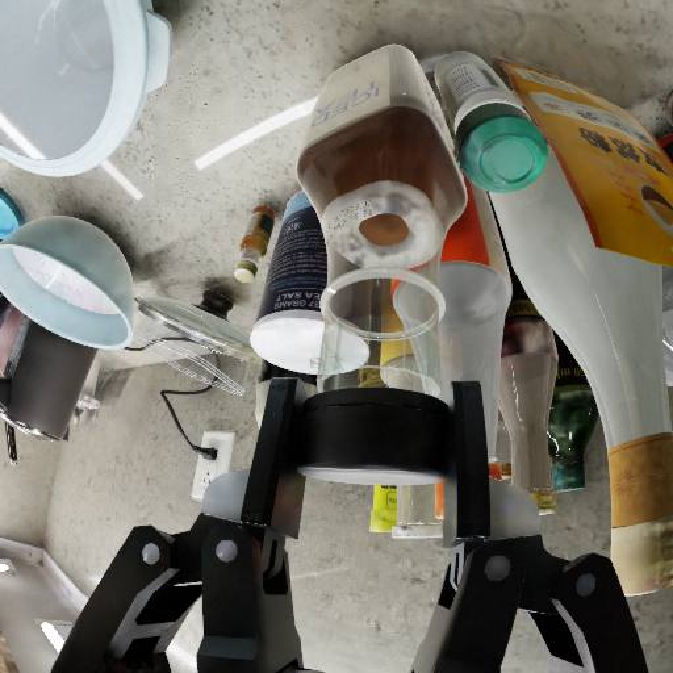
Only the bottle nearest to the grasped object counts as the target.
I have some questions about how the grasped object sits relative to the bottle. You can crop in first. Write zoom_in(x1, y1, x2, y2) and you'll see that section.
zoom_in(270, 320, 490, 540)
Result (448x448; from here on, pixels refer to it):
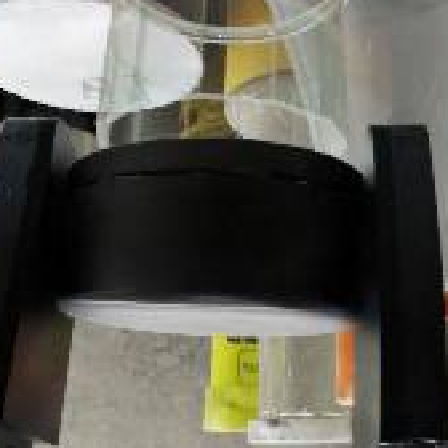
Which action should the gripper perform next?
It's lined up and straight, so push it straight on.
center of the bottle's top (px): x=220, y=146
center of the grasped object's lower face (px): x=216, y=187
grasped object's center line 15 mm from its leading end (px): x=210, y=299
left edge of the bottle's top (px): x=94, y=139
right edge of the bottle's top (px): x=346, y=151
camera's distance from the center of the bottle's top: 9.5 cm
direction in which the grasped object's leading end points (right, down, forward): [0.09, -0.87, 0.49]
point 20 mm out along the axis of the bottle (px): x=210, y=293
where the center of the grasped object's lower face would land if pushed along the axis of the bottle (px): x=219, y=146
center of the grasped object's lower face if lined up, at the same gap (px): x=217, y=187
